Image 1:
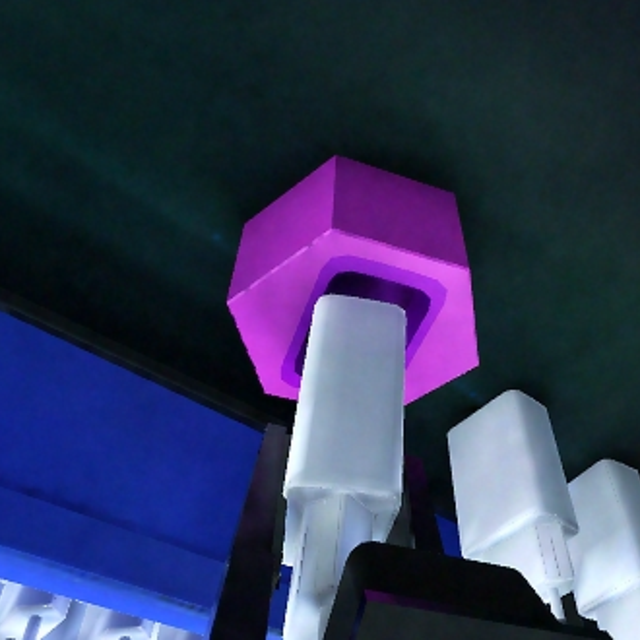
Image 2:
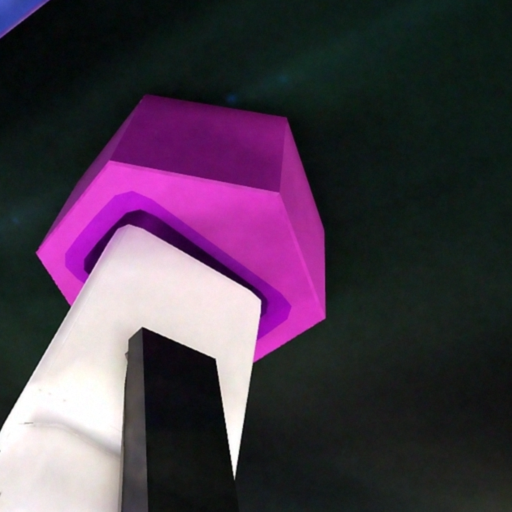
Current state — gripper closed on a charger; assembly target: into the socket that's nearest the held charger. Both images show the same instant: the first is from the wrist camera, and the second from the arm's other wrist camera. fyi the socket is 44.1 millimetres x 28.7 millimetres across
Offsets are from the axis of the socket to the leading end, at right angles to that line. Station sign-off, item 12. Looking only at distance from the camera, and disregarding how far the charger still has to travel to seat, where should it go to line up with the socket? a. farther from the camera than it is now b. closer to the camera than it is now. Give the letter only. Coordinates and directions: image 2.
a

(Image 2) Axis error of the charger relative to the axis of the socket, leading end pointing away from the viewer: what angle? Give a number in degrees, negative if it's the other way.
4

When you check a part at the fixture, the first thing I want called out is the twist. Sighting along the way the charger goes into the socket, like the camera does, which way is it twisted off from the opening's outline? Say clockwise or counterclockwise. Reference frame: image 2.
counterclockwise

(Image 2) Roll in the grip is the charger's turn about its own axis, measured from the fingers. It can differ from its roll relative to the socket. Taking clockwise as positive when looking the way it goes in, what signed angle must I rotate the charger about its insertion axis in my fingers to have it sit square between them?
8°

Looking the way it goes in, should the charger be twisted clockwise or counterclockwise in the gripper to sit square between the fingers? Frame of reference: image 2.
It should be twisted clockwise in the gripper.

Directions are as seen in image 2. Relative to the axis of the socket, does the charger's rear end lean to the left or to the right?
left

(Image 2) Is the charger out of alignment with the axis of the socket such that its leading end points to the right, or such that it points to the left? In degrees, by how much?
right, 3°

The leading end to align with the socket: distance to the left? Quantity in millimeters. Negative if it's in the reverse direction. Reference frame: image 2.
0.3
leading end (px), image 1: (352, 345)
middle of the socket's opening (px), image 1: (359, 336)
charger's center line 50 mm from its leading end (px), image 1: (334, 514)
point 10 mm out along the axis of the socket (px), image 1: (359, 362)
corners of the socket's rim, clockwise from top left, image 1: (335, 265), (438, 293), (379, 396), (288, 375)
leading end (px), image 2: (173, 289)
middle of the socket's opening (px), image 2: (173, 285)
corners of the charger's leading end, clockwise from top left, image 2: (124, 214), (271, 299), (217, 357), (86, 281)
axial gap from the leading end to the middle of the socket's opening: 3.6 mm
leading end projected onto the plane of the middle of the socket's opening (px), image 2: (176, 280)
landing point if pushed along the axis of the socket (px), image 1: (352, 336)

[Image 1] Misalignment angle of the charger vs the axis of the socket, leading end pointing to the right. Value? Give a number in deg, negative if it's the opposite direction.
4

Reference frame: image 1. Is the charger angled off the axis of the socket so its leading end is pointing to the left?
no
